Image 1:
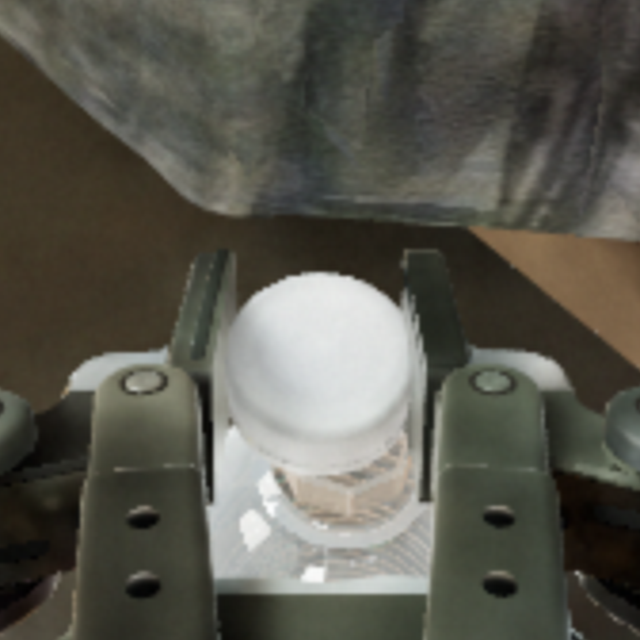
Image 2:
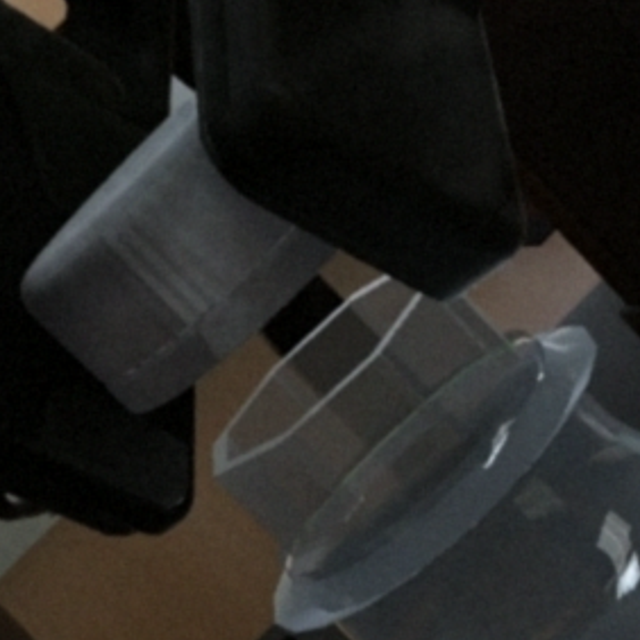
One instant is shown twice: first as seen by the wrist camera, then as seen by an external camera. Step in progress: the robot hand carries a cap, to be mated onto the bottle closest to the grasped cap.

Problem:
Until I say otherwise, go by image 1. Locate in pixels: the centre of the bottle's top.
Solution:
x=345, y=427

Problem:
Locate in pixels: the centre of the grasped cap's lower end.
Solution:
x=319, y=390

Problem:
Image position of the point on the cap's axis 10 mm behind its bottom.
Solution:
x=320, y=357

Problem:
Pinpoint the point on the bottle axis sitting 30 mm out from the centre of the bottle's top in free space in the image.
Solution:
x=349, y=328

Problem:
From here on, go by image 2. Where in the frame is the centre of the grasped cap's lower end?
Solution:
x=275, y=269

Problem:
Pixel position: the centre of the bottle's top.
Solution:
x=321, y=361

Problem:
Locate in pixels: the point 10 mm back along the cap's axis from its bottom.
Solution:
x=174, y=168

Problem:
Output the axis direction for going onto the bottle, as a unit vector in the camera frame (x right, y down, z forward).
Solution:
[0.69, 0.71, 0.13]

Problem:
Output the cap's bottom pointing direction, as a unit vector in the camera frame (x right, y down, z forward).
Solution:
[0.71, 0.69, 0.12]

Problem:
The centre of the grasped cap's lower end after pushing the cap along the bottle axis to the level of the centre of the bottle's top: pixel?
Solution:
x=351, y=348

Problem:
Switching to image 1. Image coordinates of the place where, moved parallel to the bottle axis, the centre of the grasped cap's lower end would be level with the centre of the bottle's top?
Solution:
x=320, y=414

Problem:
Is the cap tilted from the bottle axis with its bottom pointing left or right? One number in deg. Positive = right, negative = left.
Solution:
-1

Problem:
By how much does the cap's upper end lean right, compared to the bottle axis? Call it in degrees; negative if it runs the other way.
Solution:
1
